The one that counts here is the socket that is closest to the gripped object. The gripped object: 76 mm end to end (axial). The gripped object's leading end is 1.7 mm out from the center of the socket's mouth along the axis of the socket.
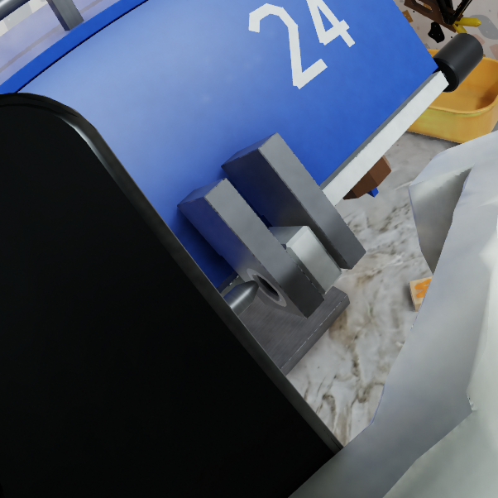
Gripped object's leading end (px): (256, 283)
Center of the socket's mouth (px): (266, 287)
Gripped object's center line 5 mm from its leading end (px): (244, 294)
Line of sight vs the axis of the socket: 77 deg
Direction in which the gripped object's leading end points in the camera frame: [0.69, -0.63, 0.35]
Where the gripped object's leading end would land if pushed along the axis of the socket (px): (259, 279)
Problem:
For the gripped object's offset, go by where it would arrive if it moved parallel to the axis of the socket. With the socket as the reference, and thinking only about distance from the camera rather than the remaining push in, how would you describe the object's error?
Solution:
Closer to the camera than the target
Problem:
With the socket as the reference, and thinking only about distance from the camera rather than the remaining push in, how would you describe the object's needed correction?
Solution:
Further from the camera
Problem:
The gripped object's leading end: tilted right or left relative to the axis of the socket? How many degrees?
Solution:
Right, 2 deg
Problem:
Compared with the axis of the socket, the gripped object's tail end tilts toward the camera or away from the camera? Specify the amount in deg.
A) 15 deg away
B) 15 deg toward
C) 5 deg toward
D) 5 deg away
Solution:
C
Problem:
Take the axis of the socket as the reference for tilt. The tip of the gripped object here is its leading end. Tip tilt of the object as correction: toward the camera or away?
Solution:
As correction, the tip should be tilted 5° toward the camera.
